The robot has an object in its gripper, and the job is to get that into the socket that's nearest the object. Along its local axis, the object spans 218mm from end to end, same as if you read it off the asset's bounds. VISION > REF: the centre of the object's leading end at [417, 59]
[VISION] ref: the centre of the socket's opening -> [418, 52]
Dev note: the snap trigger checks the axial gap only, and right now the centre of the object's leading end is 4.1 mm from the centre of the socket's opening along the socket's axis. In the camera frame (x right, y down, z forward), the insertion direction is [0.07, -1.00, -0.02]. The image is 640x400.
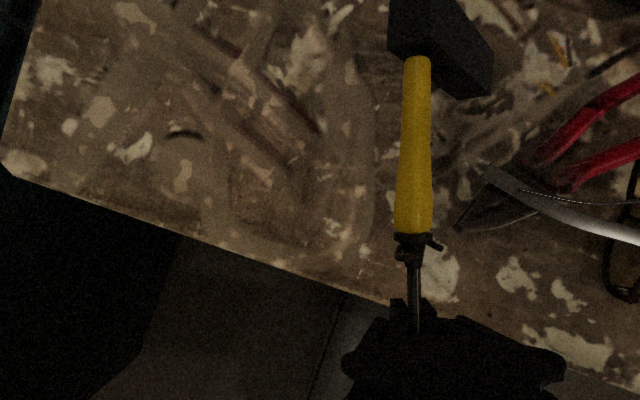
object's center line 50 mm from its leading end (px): [415, 152]
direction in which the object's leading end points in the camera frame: [0.00, -1.00, -0.07]
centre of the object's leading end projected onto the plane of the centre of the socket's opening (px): [418, 52]

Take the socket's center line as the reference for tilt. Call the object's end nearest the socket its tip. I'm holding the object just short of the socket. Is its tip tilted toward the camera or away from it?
Toward the camera.

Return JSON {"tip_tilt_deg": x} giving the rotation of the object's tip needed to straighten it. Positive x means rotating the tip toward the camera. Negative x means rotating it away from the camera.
{"tip_tilt_deg": -4}

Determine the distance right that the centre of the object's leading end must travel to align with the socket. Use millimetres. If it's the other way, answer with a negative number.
0.0
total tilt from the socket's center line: 5 deg
